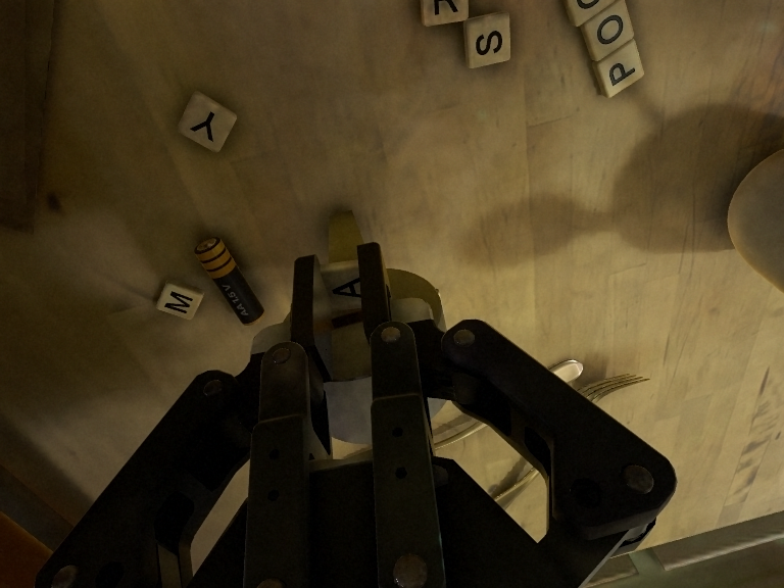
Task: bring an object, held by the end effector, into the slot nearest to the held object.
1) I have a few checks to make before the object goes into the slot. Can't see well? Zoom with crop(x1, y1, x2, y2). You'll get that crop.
crop(310, 240, 420, 350)
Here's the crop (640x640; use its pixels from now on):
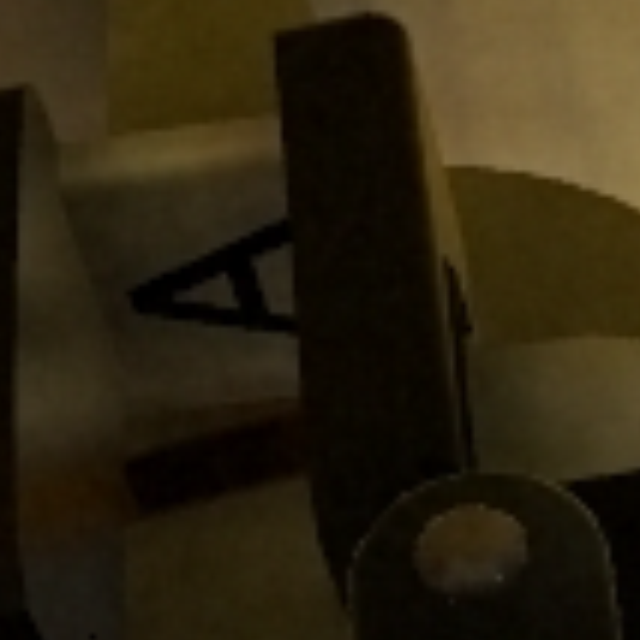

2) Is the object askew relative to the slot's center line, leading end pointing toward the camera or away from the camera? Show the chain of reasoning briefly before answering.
If it were straight, the object would be seen about 54° from end-on
It's seen about 48° from end-on
Its back end leans 54 - 48 = 6° toward the camera, so its leading end points away from the camera
So: Away

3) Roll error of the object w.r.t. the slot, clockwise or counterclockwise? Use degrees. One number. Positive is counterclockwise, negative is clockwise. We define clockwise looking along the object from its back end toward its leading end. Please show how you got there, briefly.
Across its leading end, its midline runs from [107, 399] to [406, 364]
Matched to the slot, that would run from [107, 419] to [404, 344]
So it's rolled about 11° clockwise
So: -11

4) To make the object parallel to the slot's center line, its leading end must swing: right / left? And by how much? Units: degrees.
Right, 1°

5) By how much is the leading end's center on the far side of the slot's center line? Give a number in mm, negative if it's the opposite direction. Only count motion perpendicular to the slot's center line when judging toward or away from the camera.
3.1

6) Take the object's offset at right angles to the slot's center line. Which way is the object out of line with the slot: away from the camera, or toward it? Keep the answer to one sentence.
It is out of line away from the camera.

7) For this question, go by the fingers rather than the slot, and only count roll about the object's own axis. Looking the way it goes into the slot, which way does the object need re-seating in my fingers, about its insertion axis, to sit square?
Counterclockwise

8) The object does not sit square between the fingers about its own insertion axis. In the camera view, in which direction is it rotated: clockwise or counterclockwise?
Clockwise

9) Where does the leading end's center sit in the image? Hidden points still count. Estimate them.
[256, 382]

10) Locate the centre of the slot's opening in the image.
[279, 447]

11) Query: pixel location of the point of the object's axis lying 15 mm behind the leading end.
[198, 202]

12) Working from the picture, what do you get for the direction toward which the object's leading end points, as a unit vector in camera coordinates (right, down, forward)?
[0.17, 0.72, 0.67]

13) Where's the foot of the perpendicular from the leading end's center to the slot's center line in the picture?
[266, 409]

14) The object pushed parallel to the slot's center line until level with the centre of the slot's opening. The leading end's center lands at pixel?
[269, 419]
